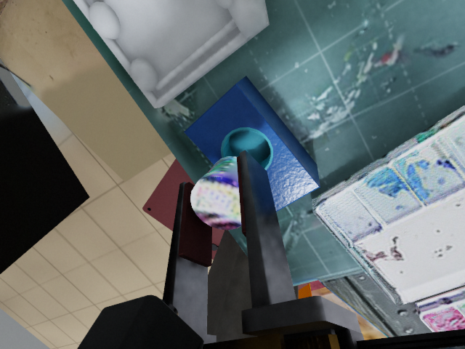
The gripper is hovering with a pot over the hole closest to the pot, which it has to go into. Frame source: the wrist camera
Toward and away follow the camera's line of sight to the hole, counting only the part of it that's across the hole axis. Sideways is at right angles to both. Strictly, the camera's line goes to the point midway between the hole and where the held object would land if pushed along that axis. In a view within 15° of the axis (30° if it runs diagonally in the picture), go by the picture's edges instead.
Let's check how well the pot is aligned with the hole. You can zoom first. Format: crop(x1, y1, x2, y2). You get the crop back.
crop(190, 100, 310, 220)
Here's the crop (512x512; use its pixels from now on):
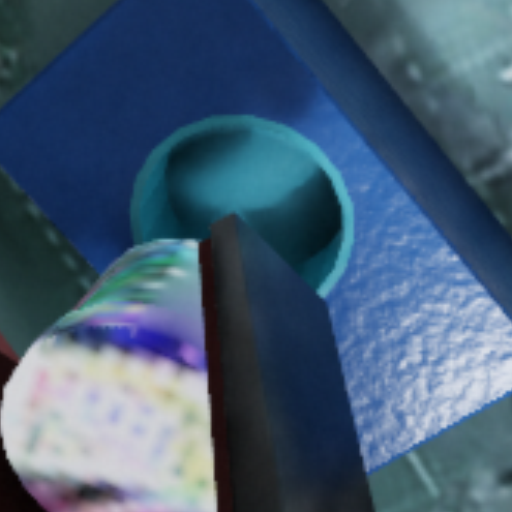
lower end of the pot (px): (185, 327)
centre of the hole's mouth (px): (239, 224)
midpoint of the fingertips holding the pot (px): (137, 336)
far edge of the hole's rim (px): (202, 307)
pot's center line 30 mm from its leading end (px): (128, 445)
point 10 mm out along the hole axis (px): (228, 251)
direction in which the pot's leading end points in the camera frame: [0.23, -0.47, 0.85]
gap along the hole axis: 17.9 mm
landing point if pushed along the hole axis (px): (209, 274)
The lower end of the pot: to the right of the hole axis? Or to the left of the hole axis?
left
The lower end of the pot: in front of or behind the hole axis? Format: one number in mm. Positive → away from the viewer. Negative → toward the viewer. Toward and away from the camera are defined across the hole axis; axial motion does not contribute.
9.9
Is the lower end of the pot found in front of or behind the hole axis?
behind
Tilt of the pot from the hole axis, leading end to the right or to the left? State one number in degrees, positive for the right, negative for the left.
0.6
